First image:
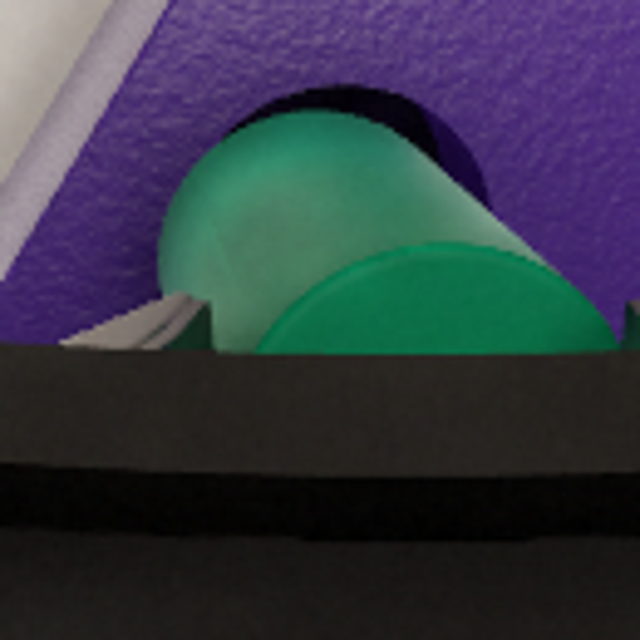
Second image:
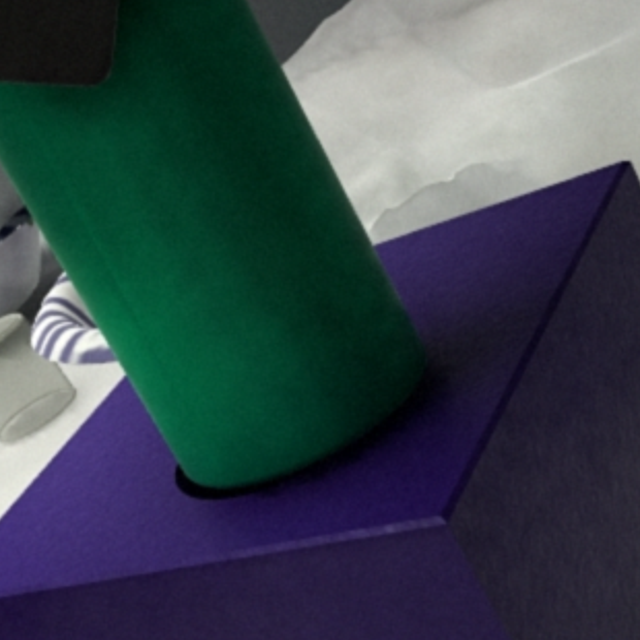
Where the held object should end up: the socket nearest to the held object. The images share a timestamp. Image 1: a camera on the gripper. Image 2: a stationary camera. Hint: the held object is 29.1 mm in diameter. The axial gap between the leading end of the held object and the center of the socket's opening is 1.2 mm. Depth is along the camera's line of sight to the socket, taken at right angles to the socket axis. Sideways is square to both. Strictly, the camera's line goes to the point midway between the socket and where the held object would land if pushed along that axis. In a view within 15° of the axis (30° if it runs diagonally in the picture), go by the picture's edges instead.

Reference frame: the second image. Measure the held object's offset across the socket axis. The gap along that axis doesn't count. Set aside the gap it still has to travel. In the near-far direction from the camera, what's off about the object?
It's too near the camera.
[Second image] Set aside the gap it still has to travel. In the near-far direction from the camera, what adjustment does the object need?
Move it farther from the camera.
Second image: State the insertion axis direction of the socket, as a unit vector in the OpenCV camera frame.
[0.51, 0.80, 0.30]
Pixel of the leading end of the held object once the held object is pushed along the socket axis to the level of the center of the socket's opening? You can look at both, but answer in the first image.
(308, 252)
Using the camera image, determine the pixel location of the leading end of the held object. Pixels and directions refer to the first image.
(310, 255)
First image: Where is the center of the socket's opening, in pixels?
(339, 234)
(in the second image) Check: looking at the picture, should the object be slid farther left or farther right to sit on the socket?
Farther left
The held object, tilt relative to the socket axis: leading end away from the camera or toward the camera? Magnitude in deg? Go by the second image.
0.6° toward
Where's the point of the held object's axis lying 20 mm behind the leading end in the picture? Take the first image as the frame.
(345, 307)
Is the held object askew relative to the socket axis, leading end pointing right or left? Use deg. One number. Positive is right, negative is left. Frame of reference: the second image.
-0.7
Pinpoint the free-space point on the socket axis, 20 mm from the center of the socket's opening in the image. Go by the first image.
(373, 282)
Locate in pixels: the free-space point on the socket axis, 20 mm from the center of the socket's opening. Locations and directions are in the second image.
(205, 267)
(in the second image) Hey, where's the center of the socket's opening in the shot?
(292, 418)
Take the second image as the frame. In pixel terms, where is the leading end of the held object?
(303, 412)
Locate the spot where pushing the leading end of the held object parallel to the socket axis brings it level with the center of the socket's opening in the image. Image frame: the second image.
(308, 421)
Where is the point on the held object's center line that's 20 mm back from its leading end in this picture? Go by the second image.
(216, 255)
